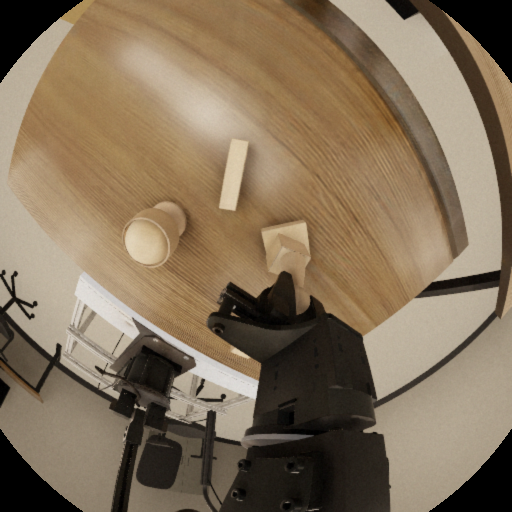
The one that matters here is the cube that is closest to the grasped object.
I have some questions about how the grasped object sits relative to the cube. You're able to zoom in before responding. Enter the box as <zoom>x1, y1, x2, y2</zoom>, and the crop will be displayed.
<zoom>230, 220, 350, 340</zoom>
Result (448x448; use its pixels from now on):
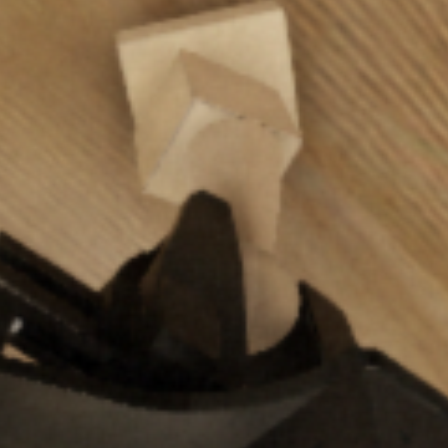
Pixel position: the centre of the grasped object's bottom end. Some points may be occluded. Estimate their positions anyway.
(233, 161)
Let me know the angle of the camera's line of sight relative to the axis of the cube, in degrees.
33
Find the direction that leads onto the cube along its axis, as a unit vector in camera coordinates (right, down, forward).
[-0.02, -0.49, 0.87]
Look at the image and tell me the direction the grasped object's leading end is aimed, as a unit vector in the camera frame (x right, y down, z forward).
[0.09, -0.50, 0.86]
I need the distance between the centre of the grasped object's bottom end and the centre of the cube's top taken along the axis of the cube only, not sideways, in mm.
1.7
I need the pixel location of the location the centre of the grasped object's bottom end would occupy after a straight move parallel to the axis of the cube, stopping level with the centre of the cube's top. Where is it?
(232, 157)
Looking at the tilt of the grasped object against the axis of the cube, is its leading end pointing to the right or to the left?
right
